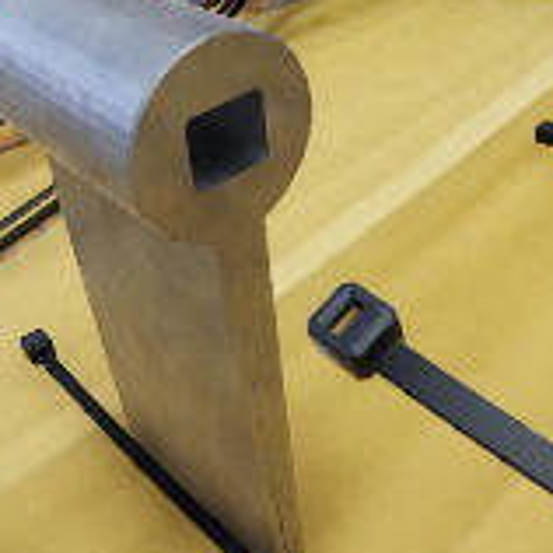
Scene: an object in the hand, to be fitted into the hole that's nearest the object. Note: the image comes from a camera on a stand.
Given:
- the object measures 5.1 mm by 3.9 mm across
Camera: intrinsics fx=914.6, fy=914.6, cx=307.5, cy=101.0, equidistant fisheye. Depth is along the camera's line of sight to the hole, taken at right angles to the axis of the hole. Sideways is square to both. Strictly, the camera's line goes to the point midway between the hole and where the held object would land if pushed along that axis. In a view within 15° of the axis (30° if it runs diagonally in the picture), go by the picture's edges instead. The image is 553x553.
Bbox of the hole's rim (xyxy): [183, 85, 270, 195]
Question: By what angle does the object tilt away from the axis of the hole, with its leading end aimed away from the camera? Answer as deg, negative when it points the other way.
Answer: -7
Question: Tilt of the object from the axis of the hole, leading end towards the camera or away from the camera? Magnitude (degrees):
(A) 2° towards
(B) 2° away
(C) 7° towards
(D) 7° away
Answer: C
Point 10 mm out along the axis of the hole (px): (302, 178)
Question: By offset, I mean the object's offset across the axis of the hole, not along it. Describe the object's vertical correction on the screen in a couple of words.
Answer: Move it up
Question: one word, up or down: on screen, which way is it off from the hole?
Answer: down
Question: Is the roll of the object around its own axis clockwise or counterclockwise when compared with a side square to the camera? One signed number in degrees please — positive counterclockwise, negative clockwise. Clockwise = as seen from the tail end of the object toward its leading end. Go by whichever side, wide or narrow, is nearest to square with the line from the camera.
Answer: -14
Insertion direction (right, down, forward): [-0.67, -0.28, 0.69]
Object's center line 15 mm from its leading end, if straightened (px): (490, 409)
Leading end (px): (329, 311)
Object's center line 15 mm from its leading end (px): (492, 425)
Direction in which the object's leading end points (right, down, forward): [-0.70, -0.39, 0.60]
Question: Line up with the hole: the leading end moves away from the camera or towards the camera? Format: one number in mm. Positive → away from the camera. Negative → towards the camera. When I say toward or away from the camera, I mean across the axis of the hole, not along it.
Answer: 2.1
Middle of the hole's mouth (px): (228, 140)
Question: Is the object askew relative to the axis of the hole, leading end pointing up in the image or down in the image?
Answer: Up
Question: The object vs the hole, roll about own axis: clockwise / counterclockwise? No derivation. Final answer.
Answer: Counterclockwise
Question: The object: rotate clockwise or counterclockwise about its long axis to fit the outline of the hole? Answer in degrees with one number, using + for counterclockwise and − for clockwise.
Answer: -21
